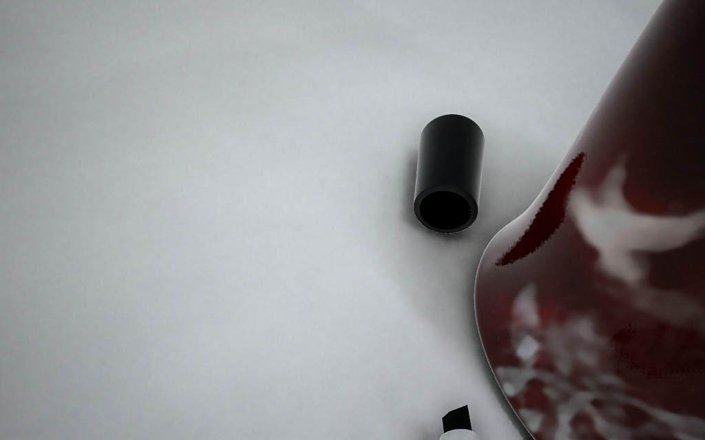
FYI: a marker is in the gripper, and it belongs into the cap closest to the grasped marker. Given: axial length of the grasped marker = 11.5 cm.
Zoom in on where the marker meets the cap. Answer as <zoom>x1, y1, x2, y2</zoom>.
<zoom>330, 100, 670, 440</zoom>
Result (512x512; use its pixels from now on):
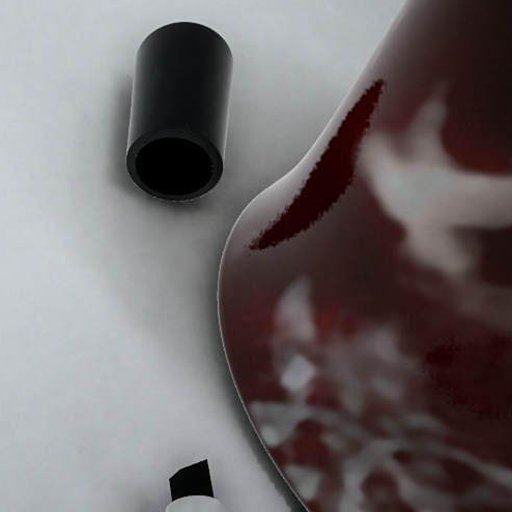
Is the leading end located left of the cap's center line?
No
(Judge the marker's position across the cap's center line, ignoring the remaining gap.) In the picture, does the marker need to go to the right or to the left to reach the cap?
It needs to go to the left.
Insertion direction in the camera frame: [0.20, -0.67, 0.72]
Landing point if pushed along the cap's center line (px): [209, 163]
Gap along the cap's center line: 55 mm
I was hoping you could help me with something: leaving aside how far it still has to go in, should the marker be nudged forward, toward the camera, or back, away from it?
back
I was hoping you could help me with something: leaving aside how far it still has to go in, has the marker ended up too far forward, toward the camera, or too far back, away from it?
forward
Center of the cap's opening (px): [173, 166]
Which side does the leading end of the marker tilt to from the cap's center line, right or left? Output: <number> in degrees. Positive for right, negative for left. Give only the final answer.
-12
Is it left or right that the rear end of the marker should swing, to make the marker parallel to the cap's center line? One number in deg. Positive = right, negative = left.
-12
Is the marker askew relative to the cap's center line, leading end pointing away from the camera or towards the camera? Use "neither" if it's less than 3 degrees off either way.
neither
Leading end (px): [190, 461]
